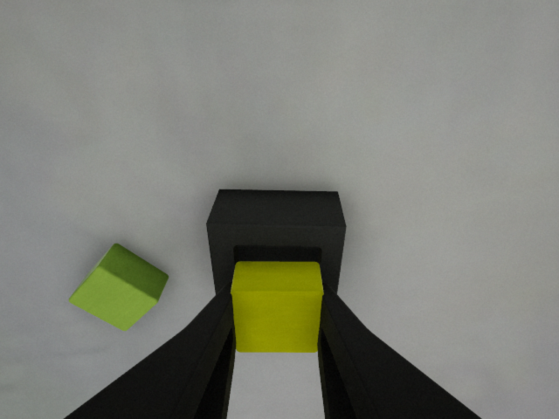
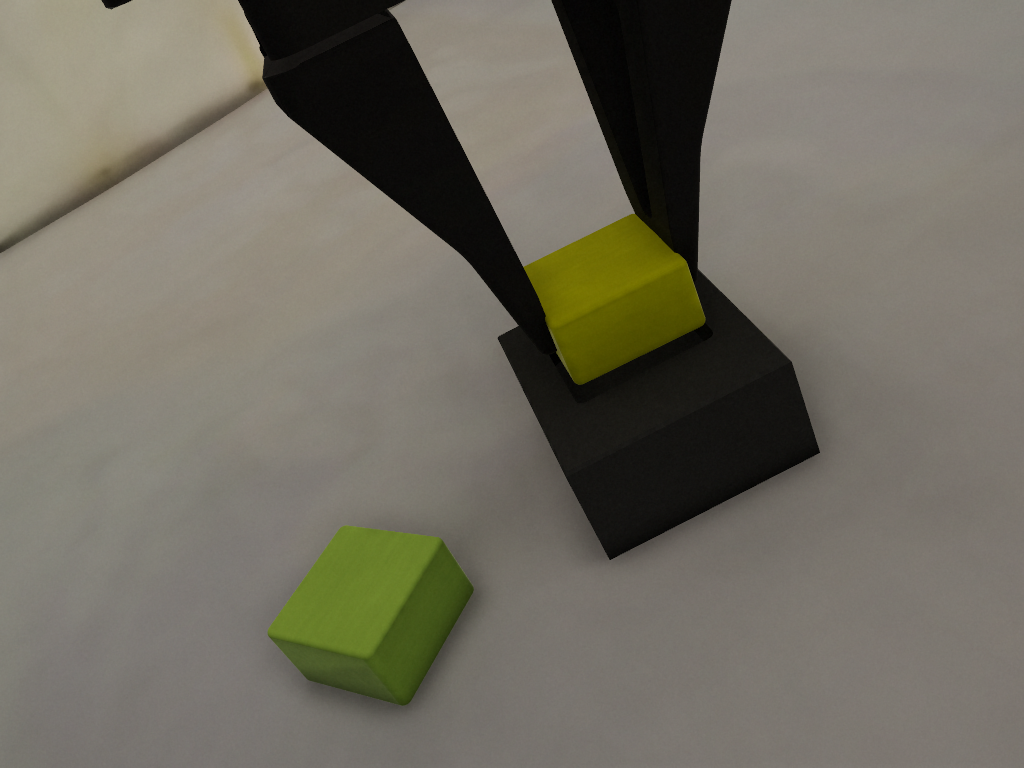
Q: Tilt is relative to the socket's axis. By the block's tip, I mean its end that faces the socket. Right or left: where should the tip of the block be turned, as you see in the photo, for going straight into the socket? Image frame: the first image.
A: right
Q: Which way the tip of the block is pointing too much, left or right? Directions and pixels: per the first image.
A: It points too much to the left.
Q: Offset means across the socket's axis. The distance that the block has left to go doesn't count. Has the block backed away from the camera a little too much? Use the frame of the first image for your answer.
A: Yes
